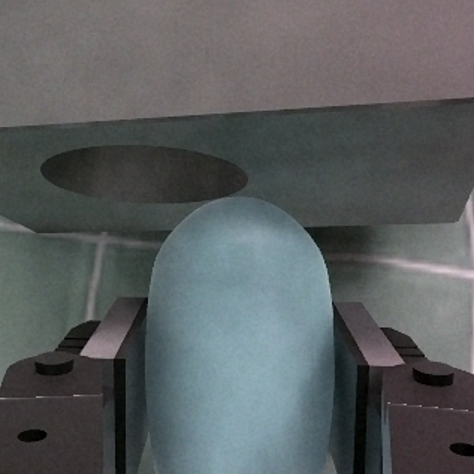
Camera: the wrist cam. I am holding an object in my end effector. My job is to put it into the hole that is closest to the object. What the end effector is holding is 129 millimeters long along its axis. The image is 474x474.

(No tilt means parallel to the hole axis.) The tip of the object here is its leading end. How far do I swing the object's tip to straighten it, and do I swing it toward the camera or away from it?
6.8°, toward the camera
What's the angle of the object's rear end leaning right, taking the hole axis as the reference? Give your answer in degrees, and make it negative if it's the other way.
0.4
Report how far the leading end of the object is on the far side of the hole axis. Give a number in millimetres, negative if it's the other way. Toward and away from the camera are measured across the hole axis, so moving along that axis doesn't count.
2.2
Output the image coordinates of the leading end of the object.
[239, 201]
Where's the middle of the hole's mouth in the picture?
[145, 178]
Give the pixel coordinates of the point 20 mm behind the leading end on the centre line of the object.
[239, 310]
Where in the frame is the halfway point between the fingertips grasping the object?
[237, 363]
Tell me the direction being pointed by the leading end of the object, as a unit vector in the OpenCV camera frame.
[0.02, -0.93, 0.36]
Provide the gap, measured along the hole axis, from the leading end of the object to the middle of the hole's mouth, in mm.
3.2 mm
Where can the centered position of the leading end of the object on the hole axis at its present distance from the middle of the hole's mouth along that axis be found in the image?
[144, 195]
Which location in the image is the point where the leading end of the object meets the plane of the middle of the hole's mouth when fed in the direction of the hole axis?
[239, 184]
